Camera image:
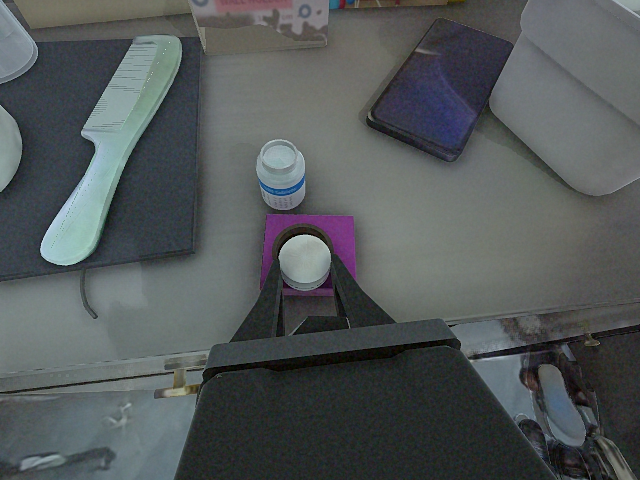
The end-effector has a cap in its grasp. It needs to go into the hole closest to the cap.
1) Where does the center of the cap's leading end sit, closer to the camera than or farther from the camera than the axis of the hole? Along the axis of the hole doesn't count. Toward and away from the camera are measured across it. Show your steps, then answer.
Lower end at x=304, y=265, hole at x=302, y=250
Gap along the axis ≈ 5.2 mm
Pushed straight in, it lands at x=304, y=269
Its miss has a component of 18.8 px closer to the camera
Scale that way ≈ 1.65 px/mm
Offset = 18.8 / 1.65 = 11.4 mm
So: closer

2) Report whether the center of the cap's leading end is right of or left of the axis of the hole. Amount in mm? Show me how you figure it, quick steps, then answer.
Lower end at x=304, y=265, hole at x=302, y=250
Gap along the axis ≈ 5.2 mm
Pushed straight in, it lands at x=304, y=269
Its miss has a component of 1.3 px right
Scale that way ≈ 1.77 px/mm
Offset = 1.3 / 1.77 = 0.7 mm
So: right, 0.7 mm

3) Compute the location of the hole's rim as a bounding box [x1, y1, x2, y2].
[276, 226, 329, 275]

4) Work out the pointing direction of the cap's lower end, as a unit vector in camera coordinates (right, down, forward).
[-0.06, 0.42, 0.91]

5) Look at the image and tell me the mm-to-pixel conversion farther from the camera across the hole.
1.6
